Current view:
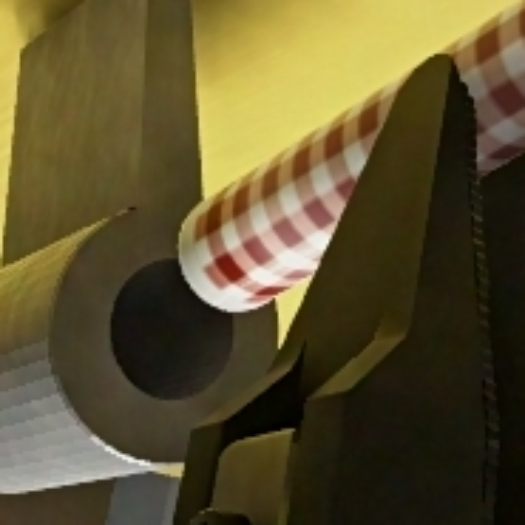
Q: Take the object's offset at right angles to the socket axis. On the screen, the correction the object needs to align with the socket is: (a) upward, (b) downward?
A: (b) downward
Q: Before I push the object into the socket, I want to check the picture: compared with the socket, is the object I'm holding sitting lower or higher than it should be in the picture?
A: higher
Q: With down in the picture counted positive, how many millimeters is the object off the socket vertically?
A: -6.0 mm
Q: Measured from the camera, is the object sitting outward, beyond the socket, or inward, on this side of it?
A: Outward
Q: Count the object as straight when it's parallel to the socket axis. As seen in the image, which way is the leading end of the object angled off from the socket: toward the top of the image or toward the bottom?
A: bottom
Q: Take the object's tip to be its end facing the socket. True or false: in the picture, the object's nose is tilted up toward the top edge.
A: False
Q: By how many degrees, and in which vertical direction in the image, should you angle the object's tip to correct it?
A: 7° up
